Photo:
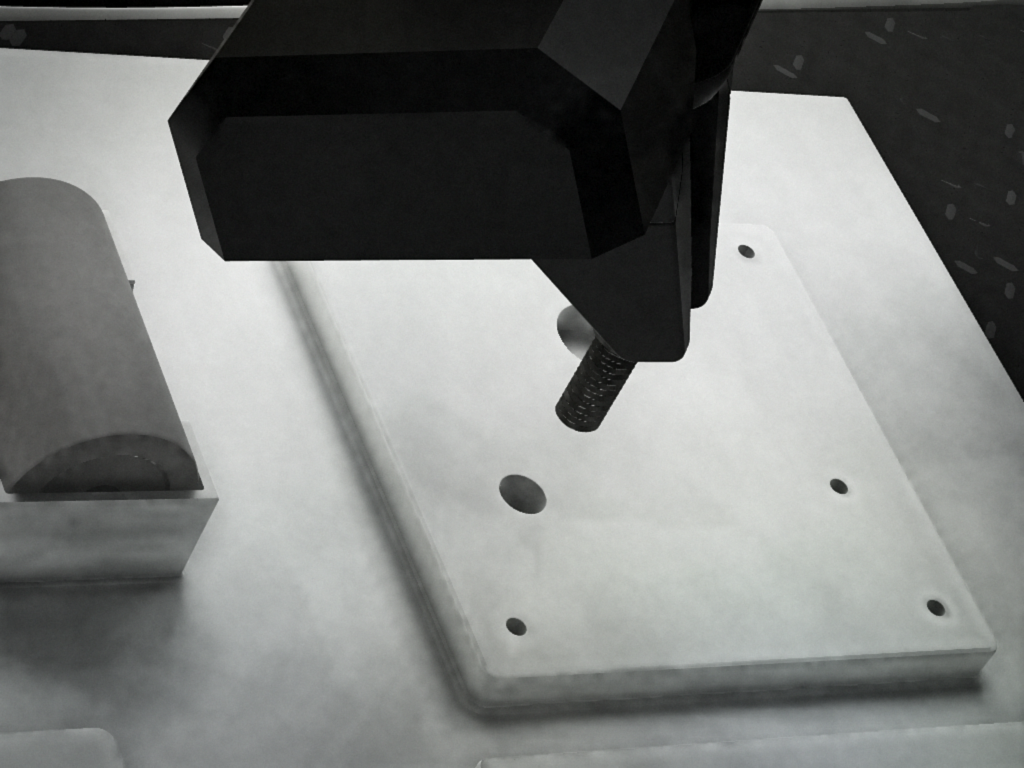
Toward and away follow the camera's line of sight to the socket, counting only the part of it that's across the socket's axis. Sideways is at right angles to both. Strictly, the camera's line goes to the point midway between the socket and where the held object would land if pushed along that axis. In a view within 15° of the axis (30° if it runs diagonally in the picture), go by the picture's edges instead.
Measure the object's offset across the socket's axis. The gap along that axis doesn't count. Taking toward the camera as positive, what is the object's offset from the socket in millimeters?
12 mm
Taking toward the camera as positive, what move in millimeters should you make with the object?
-12 mm
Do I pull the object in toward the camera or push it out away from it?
Push it out away from the camera, 12 mm.
